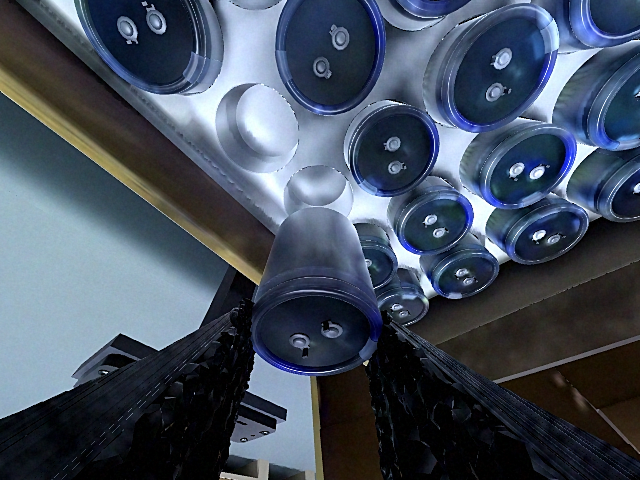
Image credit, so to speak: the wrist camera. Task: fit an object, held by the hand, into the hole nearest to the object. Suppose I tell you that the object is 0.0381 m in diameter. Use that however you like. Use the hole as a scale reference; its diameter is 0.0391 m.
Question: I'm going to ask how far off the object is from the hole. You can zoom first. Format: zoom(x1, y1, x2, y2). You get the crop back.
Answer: zoom(150, 70, 470, 390)
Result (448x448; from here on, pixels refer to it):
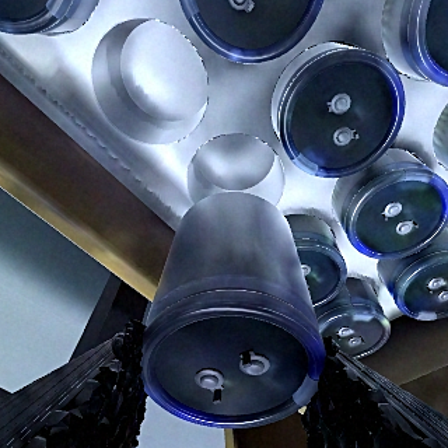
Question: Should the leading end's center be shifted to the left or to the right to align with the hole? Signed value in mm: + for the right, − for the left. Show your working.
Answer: Leading end at [234, 244], hole at [235, 183]
Gap along the axis ≈ 33.4 mm
Pushed straight in, it lands at [234, 198]
Its miss has a component of 1.7 px to the left
Scale that way ≈ 2.44 px/mm
Offset = 1.7 / 2.44 = 0.7 mm
So: 0.7
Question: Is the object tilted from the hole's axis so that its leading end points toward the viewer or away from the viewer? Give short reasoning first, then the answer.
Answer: If it were straight, the object would be seen about 35° from end-on
It's seen about 31° from end-on
Its rear end leans 35 - 31 = 4° toward the viewer, so its leading end points away from the viewer
So: away
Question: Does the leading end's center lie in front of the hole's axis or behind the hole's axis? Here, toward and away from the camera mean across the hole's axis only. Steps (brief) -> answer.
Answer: Leading end at [234, 244], hole at [235, 183]
Gap along the axis ≈ 33.4 mm
Pushed straight in, it lands at [234, 198]
Its miss has a component of 14.7 px away from the viewer
Scale that way ≈ 2.22 px/mm
Offset = 14.7 / 2.22 = 6.6 mm
So: behind
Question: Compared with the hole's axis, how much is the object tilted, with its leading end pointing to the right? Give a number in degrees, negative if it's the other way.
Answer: 1
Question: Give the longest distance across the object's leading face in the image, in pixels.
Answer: 116
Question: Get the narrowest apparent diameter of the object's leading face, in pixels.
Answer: 99
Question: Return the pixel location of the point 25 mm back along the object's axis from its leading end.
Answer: [233, 293]
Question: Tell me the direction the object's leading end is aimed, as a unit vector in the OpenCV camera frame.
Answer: [0.00, -0.51, 0.86]
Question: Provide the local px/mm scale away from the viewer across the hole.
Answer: 2.3
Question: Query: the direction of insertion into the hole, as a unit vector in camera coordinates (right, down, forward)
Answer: [-0.01, -0.56, 0.83]
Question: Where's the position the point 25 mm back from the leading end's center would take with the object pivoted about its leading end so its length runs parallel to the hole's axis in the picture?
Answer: [234, 298]
